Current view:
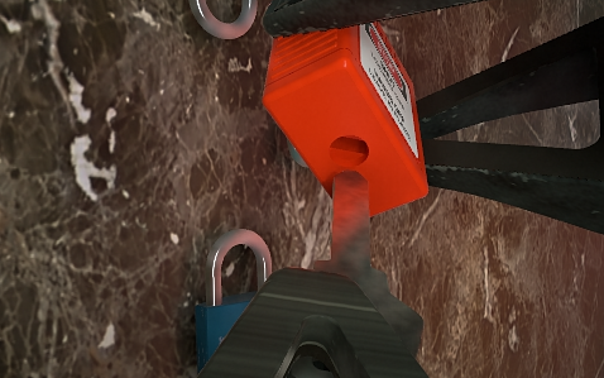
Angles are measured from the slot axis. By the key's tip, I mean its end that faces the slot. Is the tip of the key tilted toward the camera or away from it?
away
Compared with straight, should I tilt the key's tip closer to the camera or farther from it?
Closer to the camera.
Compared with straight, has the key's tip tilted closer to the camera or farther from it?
Farther from the camera.
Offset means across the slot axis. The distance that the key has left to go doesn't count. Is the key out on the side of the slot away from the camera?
Yes
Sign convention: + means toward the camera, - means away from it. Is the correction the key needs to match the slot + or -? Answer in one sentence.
The correction is +.
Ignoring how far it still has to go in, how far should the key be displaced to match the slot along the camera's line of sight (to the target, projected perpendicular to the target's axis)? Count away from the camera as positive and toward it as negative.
-4.8 mm
